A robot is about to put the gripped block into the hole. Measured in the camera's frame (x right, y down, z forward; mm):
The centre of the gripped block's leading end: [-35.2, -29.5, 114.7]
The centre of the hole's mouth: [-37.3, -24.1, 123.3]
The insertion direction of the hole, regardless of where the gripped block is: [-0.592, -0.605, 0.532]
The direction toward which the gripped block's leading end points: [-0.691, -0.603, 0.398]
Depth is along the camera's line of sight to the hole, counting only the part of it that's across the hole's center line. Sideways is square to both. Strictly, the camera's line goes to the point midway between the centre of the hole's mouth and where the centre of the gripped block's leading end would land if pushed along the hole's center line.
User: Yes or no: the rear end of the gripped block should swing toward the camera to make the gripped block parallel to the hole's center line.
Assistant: yes
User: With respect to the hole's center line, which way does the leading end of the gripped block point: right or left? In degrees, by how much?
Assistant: left, 5°
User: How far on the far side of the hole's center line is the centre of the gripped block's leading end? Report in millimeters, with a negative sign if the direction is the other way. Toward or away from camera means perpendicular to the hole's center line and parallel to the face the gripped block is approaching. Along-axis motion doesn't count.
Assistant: -9.1
